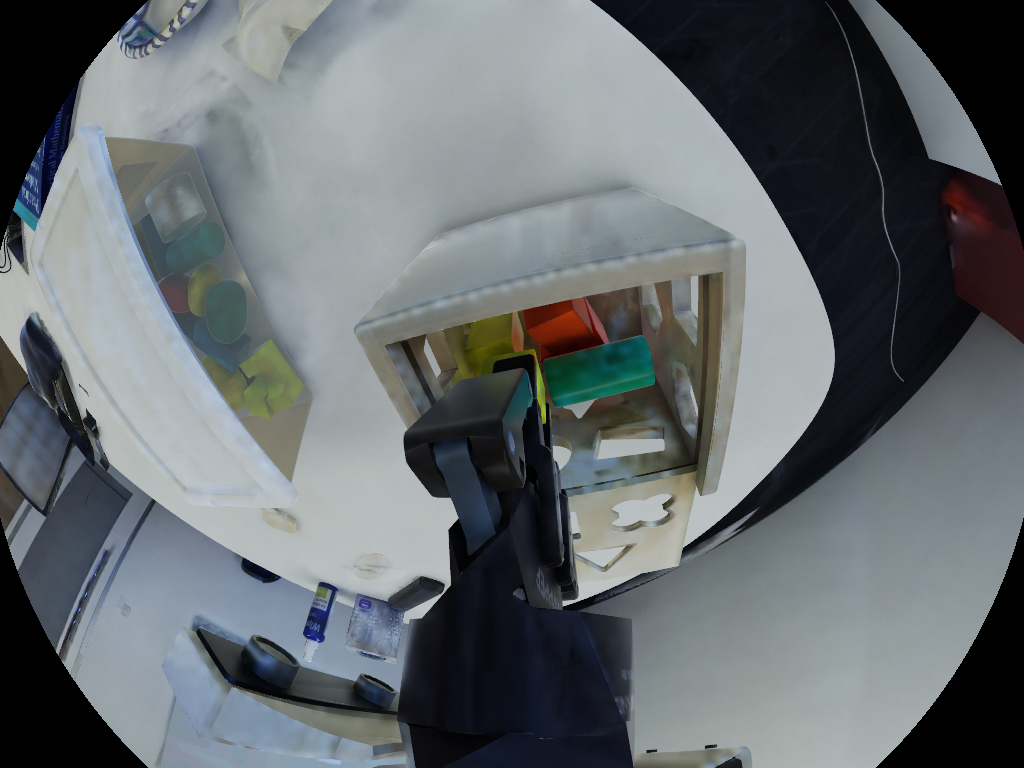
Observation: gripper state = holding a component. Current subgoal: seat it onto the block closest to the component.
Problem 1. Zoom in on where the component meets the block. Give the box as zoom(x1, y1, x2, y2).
zoom(420, 270, 600, 450)
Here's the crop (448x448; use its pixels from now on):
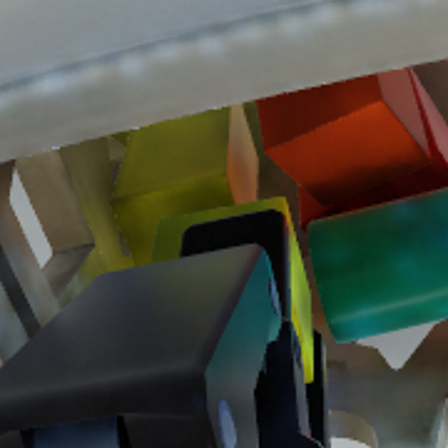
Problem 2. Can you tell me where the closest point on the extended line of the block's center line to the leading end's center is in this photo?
[180, 263]
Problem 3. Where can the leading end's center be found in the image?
[236, 257]
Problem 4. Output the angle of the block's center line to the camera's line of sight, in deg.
34 deg
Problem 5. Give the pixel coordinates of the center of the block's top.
[183, 238]
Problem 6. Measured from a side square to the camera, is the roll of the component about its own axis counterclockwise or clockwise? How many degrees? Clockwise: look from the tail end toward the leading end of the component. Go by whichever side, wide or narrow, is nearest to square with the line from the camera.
Counterclockwise, 17 deg
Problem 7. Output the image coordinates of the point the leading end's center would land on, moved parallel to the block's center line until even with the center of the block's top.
[237, 233]
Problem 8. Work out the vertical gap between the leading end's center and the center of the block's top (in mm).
10.4 mm
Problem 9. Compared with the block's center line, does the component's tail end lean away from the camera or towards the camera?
Away
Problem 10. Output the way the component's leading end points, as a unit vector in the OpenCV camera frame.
[0.04, -0.64, 0.77]
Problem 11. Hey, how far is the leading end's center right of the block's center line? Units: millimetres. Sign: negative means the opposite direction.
12.8
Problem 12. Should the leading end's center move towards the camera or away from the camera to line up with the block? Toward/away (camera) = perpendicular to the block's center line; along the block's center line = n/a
Away
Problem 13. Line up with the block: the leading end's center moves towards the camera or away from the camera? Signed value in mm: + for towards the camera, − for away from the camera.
-3.2
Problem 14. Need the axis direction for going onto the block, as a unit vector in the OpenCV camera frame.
[0.04, -0.59, 0.80]
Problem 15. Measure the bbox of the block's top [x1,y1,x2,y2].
[107, 175, 257, 296]
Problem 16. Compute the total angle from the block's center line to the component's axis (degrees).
3 deg
